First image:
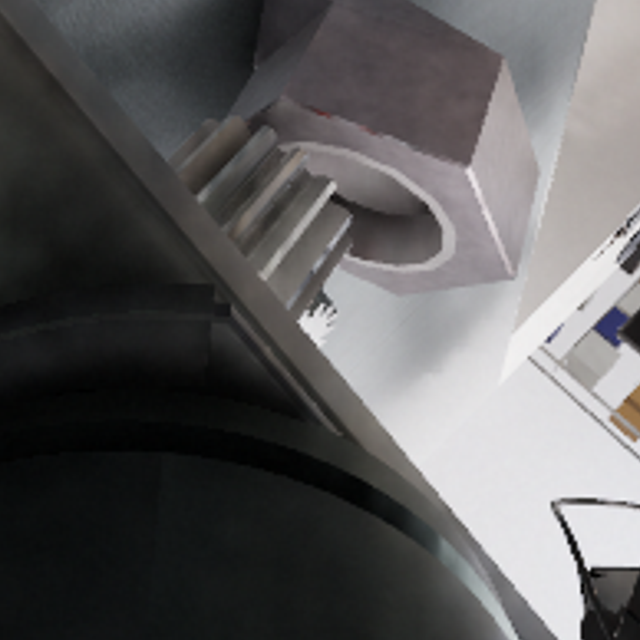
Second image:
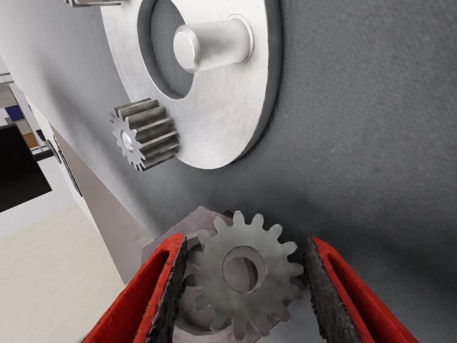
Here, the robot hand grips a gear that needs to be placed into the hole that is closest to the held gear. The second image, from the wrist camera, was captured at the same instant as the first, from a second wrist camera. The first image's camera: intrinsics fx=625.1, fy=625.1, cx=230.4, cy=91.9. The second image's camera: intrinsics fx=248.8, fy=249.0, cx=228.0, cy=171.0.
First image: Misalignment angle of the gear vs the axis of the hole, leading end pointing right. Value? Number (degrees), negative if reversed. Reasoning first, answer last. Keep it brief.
Leading end at (269, 190)
10 mm back along its center line: (243, 221)
If it were straight, that would be at (250, 227)
The difference has a component of 8.7 px left
At about 4.67 px/mm, that's 8.7 / 4.67 = 1.9 mm
Its tail end leans asin(1.9 / 10) = 11° that way, so its leading end points right
=> 11
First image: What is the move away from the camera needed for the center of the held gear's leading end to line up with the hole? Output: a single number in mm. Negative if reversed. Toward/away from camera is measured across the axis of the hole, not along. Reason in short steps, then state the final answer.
The first image: leading end at (269, 190), hole at (348, 211)
The second image: leading end at (240, 274), hole at (203, 281)
Let g be the gap along the axis, d the offset away from the first image's camera, and s the offset to the right in the first image
s ≈ -18.0 mm
In the first image it looks 3.0 mm out along the axis: 0.88 g + 0.48 d + 0.03 s = 3.0
In the second image it looks -4.7 mm across the axis (down is positive): -0.81 d + 0.58 s = -4.7
Solving: g = 7.9 mm, d = -7.1 mm
=> 7.1
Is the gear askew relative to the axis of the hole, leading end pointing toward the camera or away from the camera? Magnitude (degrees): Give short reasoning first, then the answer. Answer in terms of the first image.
Leading end at (269, 190)
10 mm back along its center line: (243, 221)
If it were straight, that would be at (250, 227)
The difference has a component of 1.5 px toward the camera
At about 1.91 px/mm, that's 1.5 / 1.91 = 0.8 mm
Its tail end leans asin(0.8 / 10) = 5° that way, so its leading end points away from the camera
=> 5 degrees away
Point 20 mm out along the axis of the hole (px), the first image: (316, 286)
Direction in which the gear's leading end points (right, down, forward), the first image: [0.60, -0.57, 0.56]
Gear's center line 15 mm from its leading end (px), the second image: (242, 271)
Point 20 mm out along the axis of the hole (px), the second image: (189, 279)
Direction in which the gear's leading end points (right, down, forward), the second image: [-0.01, 0.45, 0.89]
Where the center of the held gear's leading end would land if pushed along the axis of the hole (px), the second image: (243, 275)
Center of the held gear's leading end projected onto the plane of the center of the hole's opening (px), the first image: (284, 163)
